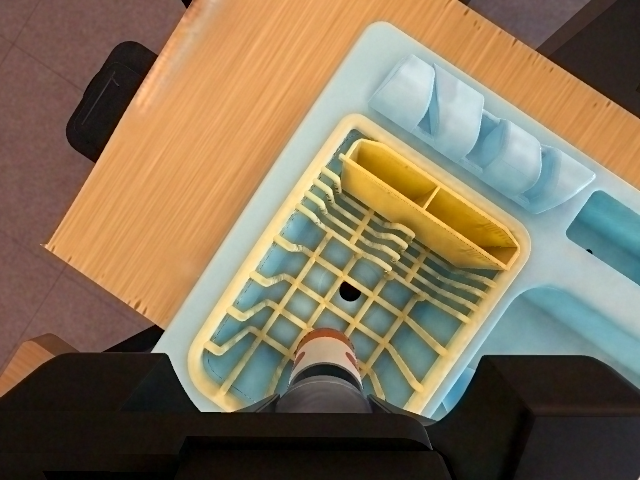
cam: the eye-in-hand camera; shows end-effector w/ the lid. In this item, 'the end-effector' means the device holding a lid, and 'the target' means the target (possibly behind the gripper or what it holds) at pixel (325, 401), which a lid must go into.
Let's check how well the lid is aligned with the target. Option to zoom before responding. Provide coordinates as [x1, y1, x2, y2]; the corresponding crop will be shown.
[230, 260, 440, 470]
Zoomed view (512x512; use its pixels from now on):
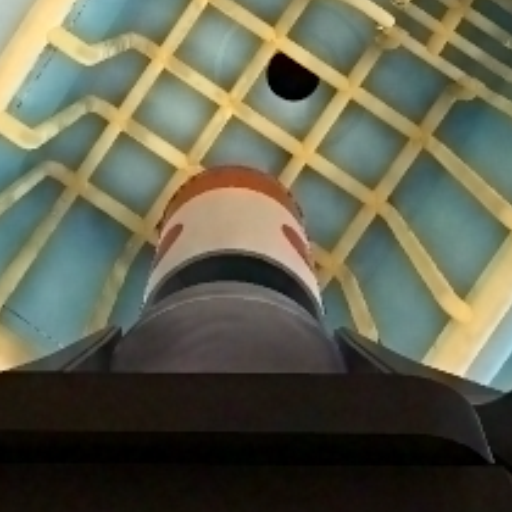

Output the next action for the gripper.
Swing the lid's back end 12° nearer to the camera, pivoting on its leading end. Shift the lid 0.0009 m to the right and 0.0088 m further from the camera. Then slide it straight in.
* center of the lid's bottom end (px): x=227, y=371
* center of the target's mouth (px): x=232, y=344
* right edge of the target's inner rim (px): x=324, y=348
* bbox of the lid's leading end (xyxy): [121, 280, 333, 455]
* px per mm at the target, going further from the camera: 4.3
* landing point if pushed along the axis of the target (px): x=229, y=306
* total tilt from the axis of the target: 13°
